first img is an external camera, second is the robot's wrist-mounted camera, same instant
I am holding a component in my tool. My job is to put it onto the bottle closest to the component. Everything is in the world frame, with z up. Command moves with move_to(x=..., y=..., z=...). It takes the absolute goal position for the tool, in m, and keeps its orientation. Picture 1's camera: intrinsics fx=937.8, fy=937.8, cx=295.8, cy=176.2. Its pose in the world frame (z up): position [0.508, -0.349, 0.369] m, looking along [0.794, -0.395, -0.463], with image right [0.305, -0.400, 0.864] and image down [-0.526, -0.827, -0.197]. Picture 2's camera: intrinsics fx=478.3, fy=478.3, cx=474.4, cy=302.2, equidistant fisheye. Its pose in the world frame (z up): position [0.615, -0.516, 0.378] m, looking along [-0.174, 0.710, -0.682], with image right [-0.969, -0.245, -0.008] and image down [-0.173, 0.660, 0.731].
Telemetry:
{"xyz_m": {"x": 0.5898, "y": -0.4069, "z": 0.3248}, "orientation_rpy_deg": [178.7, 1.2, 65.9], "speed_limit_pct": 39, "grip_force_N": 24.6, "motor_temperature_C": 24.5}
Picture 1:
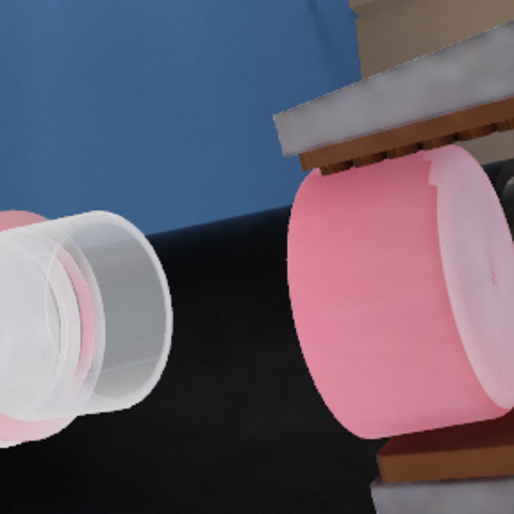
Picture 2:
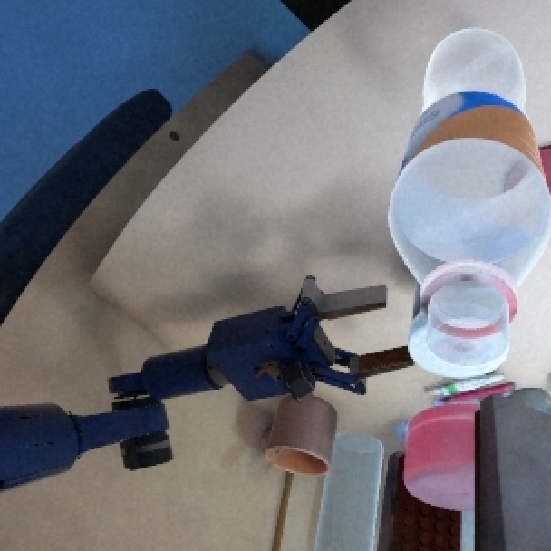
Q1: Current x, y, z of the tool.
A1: {"x": 0.5898, "y": -0.4069, "z": 0.3248}
